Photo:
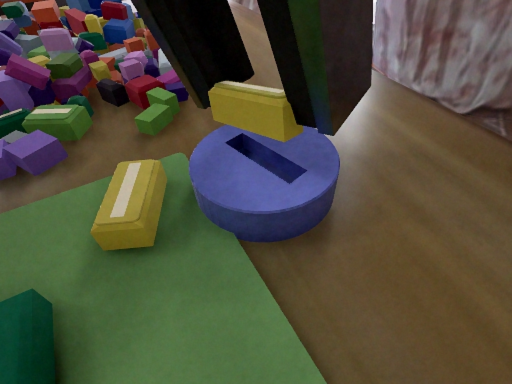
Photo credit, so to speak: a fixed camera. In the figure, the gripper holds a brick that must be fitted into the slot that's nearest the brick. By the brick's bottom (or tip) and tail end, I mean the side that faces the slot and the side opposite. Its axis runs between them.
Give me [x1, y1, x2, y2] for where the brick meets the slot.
[190, 60, 400, 270]
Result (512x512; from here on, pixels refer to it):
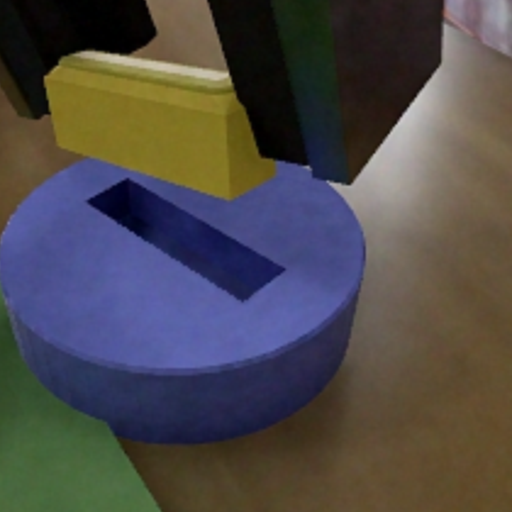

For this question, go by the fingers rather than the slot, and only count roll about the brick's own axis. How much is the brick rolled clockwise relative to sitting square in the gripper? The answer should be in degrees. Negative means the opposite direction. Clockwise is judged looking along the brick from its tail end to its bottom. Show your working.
Across its bottom, its midline runs from (133, 170) to (178, 149)
Square in the fingers, that would run from (135, 171) to (176, 149)
So it's rolled about 4° clockwise
Answer: 4

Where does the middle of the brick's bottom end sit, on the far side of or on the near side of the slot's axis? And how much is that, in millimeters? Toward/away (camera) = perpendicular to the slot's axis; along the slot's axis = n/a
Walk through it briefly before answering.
Bottom at (156, 160), slot at (179, 233)
Gap along the axis ≈ 15.6 mm
Pushed straight in, it lands at (162, 254)
Its miss has a component of 20.6 px to the near side
Scale that way ≈ 4.35 px/mm
Offset = 20.6 / 4.35 = 4.7 mm
Answer: near side, 4.7 mm

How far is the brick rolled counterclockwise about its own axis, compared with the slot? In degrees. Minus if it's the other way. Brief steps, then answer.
Across its bottom, its midline runs from (133, 170) to (178, 149)
Matched to the slot, that would run from (133, 170) to (179, 149)
So it's rolled about 1° counterclockwise
Answer: 1

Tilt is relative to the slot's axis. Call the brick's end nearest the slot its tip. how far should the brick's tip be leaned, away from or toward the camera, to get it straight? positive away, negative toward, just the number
+11°

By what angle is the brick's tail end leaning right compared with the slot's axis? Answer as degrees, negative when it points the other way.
-4

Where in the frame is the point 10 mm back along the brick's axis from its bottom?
(147, 80)

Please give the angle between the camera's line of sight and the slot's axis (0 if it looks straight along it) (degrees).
52 degrees

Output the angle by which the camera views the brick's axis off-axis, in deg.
69 degrees

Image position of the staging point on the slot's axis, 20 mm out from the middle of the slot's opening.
(174, 108)

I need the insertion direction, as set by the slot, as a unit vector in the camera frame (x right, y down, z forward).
[0.05, 0.70, 0.71]
